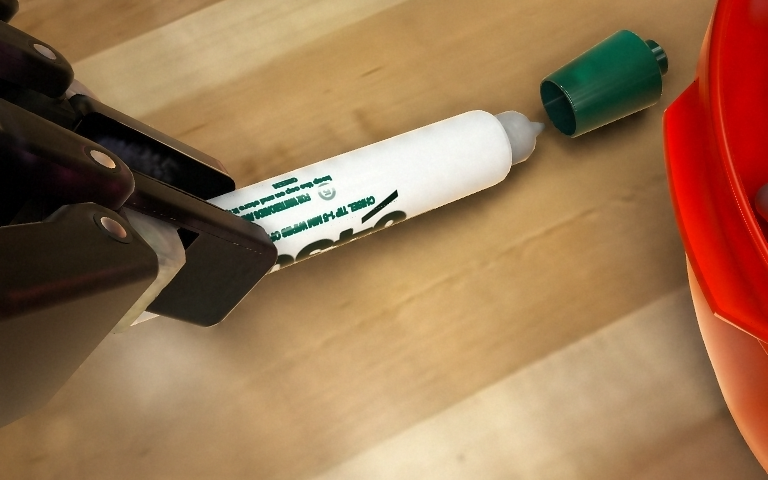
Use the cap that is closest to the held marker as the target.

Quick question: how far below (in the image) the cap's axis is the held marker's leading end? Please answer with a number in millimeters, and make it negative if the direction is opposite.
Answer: +2.0
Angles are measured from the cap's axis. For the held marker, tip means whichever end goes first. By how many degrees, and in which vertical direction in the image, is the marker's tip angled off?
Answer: 6° down
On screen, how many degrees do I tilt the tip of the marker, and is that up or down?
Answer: 6°, up
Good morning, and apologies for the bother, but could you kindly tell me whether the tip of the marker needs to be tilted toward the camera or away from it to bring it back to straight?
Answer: Toward
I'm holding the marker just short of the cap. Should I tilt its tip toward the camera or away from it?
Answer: Toward the camera.
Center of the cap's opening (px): (558, 108)
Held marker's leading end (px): (543, 125)
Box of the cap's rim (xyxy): [541, 80, 576, 135]
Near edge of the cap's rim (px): (569, 102)
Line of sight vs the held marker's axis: 55°
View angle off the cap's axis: 67°
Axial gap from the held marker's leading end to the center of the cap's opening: 4.5 mm
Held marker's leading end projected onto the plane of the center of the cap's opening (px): (559, 117)
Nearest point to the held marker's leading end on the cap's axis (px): (541, 116)
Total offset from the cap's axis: 2.4 mm
